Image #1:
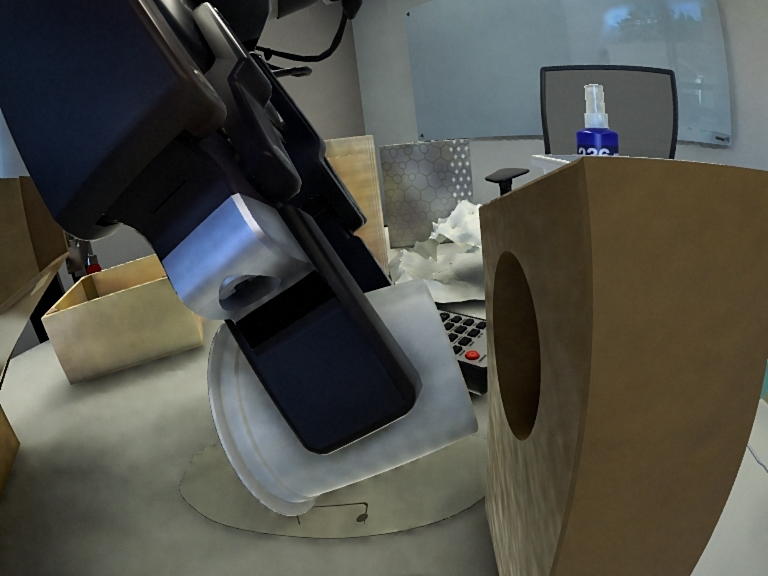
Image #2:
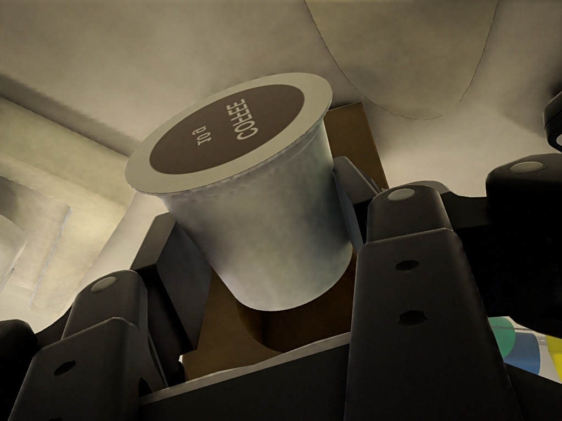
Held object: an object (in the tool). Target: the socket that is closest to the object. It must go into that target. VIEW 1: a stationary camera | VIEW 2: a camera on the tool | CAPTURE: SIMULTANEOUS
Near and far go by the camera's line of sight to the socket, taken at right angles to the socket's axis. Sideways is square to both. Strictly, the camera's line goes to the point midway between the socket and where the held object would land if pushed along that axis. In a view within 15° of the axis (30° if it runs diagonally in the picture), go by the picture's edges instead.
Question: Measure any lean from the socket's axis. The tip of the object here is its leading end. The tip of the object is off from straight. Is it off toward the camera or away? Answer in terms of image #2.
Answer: toward
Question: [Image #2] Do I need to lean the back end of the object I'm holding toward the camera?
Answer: Yes.
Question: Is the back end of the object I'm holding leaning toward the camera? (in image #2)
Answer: No.
